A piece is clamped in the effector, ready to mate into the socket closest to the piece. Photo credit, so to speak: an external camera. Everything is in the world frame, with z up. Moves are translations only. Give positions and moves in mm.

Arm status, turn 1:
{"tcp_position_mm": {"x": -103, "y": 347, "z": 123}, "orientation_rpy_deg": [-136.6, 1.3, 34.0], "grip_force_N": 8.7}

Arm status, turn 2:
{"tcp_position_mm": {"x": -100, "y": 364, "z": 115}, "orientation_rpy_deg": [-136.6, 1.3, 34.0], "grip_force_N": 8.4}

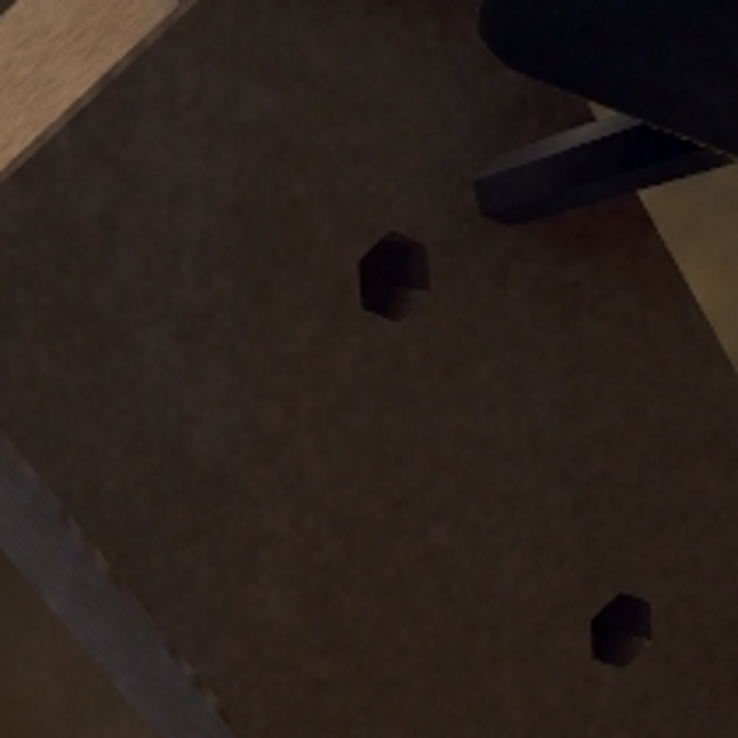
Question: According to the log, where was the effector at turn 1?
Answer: {"x": -103, "y": 347, "z": 123}
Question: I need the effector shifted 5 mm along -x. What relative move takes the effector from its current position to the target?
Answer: {"x": -5, "y": 0, "z": 0}
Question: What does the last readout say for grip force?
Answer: 8.4 N
